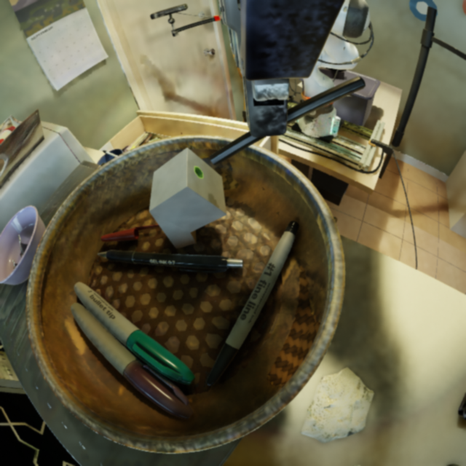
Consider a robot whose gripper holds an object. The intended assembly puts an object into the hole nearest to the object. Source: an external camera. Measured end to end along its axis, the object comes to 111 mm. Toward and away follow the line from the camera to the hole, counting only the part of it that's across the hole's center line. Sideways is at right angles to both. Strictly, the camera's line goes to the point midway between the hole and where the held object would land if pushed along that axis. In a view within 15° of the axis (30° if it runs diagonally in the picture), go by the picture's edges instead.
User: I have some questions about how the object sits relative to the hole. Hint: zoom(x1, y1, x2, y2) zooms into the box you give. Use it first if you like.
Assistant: zoom(170, 120, 270, 220)
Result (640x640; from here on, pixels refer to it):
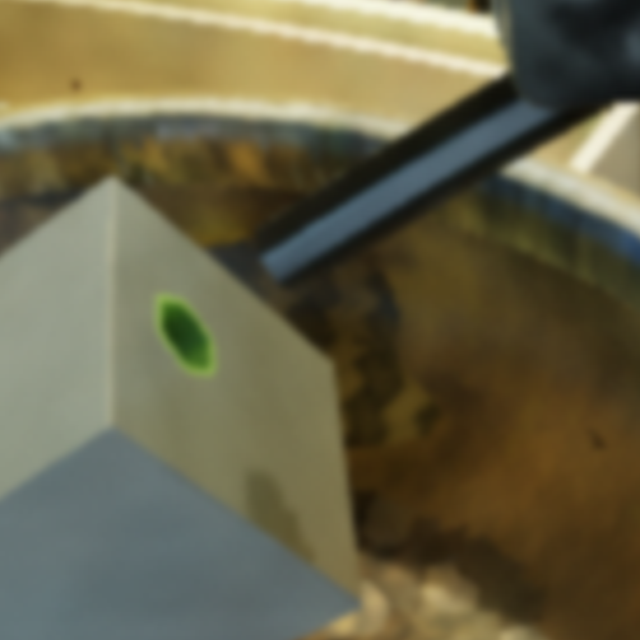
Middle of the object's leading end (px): (278, 260)
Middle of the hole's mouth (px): (186, 335)
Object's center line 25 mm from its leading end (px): (477, 136)
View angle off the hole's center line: 63°
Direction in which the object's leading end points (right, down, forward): [-0.82, 0.38, 0.43]
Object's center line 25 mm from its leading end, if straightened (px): (479, 141)
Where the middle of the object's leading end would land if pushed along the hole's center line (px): (179, 322)
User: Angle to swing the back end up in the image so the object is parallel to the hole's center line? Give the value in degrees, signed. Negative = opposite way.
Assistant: -1
